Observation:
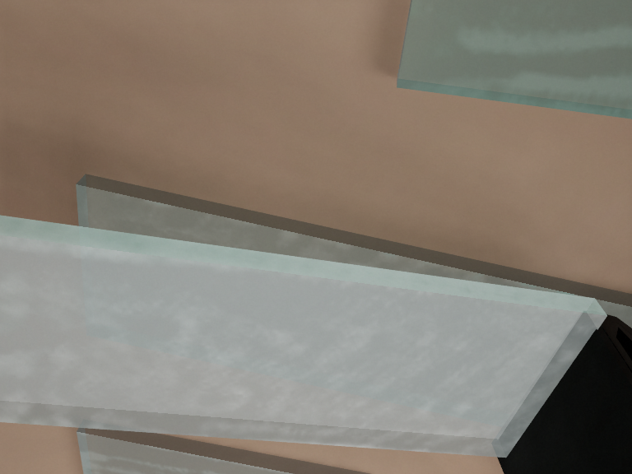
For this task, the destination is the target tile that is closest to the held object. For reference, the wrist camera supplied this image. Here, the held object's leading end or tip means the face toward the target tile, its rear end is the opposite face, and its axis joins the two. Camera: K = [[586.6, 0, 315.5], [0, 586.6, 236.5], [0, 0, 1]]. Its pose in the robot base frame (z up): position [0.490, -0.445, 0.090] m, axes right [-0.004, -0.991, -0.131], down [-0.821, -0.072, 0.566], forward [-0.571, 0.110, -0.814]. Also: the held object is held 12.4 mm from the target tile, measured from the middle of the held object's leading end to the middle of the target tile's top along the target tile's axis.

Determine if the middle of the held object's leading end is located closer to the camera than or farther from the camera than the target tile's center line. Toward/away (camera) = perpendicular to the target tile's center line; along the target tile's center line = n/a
closer
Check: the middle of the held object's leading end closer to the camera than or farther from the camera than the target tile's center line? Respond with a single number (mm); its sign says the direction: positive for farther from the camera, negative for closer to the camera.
-6.5
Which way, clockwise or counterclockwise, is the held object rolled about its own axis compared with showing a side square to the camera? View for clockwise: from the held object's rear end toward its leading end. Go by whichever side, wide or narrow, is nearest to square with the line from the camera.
clockwise
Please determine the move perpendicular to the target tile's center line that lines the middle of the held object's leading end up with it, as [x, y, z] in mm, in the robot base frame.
[-8.5, -15.6, 0.0]
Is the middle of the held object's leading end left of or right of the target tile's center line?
left
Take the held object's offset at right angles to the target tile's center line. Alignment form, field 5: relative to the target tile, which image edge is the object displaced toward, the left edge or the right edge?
Left edge
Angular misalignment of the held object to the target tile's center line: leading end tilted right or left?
left
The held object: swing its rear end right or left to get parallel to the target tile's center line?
left
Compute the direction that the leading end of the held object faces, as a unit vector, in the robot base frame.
[0.01, 0.23, -0.97]
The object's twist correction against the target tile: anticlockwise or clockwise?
The twist correction is anticlockwise.
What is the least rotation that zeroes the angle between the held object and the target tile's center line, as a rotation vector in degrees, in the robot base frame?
[-13, 1, 0]
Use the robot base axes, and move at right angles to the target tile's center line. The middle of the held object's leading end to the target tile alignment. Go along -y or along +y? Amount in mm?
15.6 mm -y
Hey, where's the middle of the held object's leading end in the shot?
(247, 342)
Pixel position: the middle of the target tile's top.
(380, 333)
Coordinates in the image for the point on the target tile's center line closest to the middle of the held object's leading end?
(376, 404)
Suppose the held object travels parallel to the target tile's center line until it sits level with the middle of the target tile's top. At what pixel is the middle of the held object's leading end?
(267, 277)
